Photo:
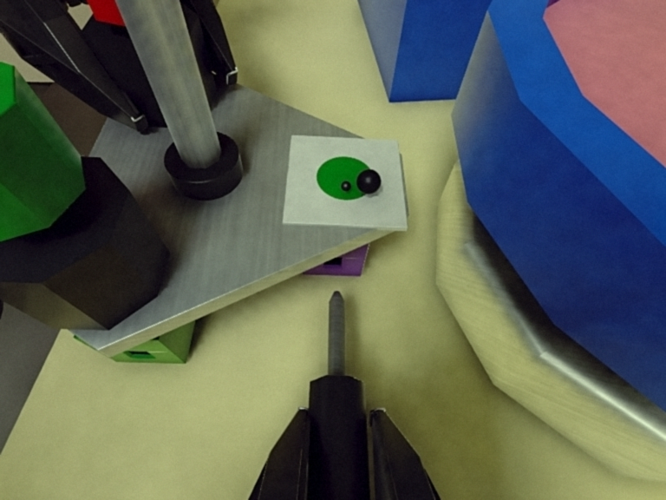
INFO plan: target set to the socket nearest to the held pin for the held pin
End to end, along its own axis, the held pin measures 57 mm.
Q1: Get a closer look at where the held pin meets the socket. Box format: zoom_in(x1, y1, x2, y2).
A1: zoom_in(260, 230, 460, 430)
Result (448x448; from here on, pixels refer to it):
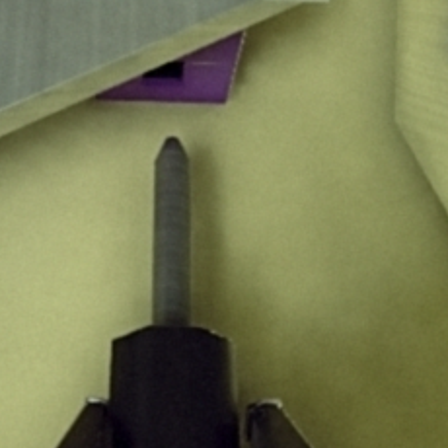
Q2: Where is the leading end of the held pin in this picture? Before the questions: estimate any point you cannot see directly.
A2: x=172, y=138
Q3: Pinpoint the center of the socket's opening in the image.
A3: x=163, y=72
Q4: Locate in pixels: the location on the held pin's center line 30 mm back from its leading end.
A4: x=172, y=354
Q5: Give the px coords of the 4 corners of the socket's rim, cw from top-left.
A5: x=143, y=61, x=184, y=62, x=182, y=82, x=143, y=81
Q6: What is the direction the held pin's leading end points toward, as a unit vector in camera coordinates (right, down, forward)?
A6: [0.01, -0.76, 0.66]
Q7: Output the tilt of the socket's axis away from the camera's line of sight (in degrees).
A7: 61°
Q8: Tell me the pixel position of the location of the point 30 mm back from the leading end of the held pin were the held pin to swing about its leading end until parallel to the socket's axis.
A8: x=169, y=366
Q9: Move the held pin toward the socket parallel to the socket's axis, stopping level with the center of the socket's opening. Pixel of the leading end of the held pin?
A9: x=173, y=52
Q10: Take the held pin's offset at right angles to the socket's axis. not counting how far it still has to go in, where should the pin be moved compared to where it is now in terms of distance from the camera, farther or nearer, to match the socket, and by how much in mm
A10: farther, 6.0 mm
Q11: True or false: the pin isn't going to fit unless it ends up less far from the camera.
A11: False
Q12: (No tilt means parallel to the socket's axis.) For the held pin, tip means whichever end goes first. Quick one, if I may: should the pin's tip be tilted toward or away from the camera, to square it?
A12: Toward
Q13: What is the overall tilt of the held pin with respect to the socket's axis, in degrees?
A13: 10°
